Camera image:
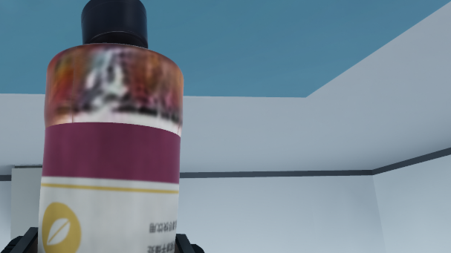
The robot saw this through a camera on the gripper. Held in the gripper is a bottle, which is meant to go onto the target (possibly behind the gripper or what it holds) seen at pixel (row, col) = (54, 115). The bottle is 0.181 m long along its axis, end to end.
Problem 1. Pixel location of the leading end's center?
(115,70)

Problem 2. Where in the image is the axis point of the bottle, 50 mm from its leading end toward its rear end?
(109,176)

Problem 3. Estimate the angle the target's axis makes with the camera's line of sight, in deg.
55°

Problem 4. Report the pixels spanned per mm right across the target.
2.2

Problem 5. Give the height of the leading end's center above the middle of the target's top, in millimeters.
6 mm

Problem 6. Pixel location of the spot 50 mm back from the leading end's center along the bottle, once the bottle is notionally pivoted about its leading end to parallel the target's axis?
(119,173)

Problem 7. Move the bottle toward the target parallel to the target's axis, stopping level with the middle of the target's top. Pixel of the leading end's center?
(115,58)

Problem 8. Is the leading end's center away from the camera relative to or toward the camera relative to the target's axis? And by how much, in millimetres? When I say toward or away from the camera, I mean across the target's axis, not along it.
away, 3 mm

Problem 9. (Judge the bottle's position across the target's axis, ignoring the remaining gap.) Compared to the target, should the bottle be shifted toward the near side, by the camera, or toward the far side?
Toward the near side, 3 mm.

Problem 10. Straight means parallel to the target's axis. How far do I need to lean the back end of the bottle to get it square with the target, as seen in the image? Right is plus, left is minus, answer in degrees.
6°

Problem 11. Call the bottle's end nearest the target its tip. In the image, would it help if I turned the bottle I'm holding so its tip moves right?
No

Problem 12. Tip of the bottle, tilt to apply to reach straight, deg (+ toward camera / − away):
-12°

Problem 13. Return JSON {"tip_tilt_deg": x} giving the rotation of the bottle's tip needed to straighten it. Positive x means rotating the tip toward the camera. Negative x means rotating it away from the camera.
{"tip_tilt_deg": -12}

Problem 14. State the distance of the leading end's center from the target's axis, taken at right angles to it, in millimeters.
3 mm
